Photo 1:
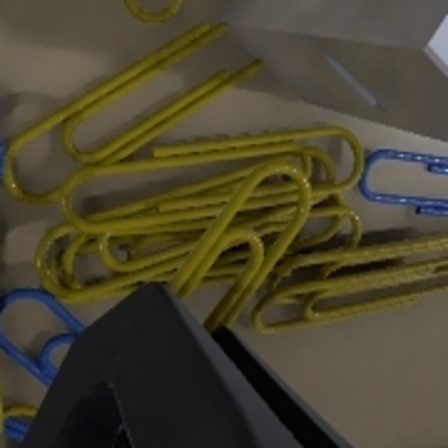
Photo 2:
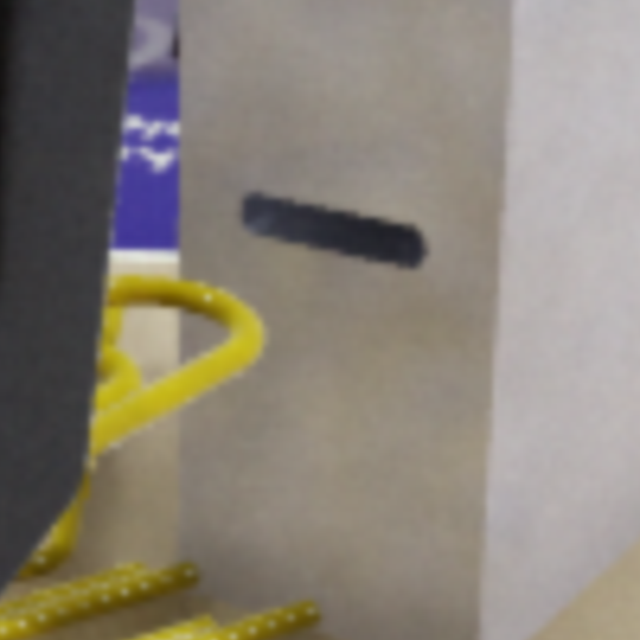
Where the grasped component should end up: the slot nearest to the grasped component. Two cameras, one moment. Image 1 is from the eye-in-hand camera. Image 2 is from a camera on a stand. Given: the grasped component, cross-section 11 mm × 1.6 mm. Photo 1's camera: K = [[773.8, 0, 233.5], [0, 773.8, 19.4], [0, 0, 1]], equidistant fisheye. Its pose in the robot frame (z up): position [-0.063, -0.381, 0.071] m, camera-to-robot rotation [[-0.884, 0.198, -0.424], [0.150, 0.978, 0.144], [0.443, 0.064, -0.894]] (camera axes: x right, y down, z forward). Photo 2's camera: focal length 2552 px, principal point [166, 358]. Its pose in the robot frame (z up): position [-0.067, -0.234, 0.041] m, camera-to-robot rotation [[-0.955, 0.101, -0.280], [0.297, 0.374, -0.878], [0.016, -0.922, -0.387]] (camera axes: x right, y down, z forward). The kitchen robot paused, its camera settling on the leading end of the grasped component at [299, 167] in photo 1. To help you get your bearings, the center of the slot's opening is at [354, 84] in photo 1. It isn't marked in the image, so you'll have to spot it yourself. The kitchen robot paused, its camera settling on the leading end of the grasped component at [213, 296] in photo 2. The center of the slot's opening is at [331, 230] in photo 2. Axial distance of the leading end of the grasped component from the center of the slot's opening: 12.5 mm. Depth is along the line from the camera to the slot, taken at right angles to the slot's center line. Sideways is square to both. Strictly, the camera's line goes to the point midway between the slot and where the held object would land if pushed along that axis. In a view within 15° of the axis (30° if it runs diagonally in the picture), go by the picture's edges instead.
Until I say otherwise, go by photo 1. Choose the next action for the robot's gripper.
Turn the grasped component 5.3 degrees counterclockwise, as seen from its tail end. Then guide it straight in.
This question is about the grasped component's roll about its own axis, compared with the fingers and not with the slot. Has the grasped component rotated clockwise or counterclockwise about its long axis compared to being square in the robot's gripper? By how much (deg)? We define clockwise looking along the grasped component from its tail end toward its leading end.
5.1 degrees clockwise
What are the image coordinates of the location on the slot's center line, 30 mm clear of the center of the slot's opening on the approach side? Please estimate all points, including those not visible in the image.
[211, 282]
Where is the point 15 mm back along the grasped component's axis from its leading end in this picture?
[226, 268]
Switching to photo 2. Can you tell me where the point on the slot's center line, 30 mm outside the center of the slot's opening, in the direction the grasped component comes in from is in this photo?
[2, 412]
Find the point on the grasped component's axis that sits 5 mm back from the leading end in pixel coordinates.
[158, 325]
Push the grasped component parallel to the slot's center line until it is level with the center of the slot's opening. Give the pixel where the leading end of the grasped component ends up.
[336, 228]
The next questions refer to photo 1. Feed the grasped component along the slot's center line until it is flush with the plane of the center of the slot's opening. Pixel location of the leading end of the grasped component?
[356, 85]
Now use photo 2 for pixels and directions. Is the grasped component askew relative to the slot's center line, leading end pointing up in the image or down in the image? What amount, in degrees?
0.6 degrees down
